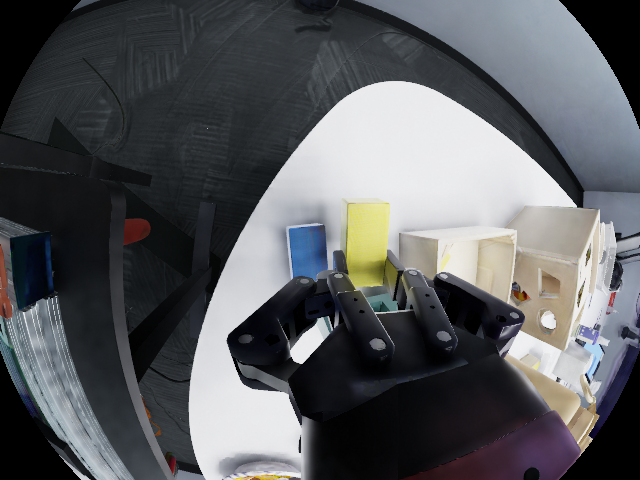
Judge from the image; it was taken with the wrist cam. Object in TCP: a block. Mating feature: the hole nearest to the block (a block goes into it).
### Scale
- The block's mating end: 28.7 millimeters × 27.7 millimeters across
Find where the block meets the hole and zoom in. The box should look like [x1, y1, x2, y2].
[250, 170, 440, 360]
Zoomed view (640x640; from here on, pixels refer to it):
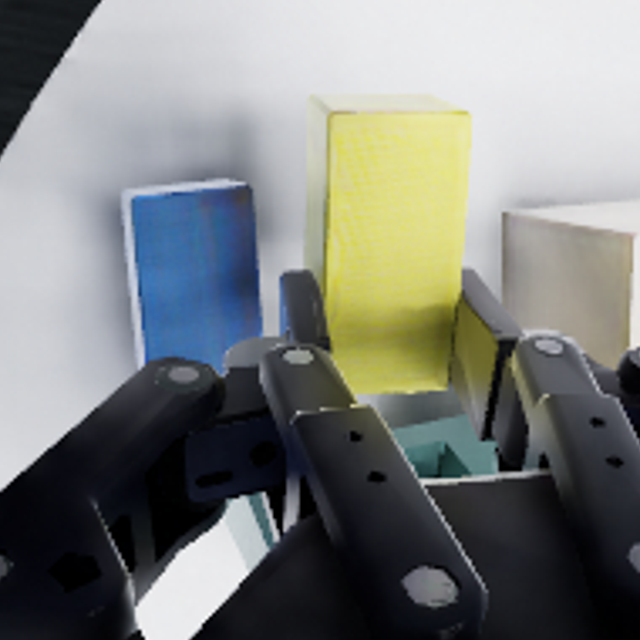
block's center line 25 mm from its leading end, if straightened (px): (377,264)

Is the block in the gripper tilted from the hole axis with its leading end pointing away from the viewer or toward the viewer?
toward

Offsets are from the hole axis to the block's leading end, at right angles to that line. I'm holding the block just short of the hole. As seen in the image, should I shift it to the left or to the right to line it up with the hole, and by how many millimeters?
To the right, 12.7 mm

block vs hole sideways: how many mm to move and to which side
12.7 mm, right
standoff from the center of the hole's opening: 30.6 mm
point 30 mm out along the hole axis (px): (427,379)

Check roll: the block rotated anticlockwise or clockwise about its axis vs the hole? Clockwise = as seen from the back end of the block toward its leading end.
clockwise

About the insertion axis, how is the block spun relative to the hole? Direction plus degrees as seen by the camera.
CW 10.4°
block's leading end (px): (371,366)
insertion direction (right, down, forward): [0.02, 0.93, 0.35]
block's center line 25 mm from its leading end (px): (377,261)
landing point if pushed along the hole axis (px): (363,473)
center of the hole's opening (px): (414,485)
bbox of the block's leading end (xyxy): [301, 337, 449, 399]

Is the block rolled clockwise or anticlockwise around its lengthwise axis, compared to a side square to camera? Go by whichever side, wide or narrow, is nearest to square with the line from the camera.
anticlockwise
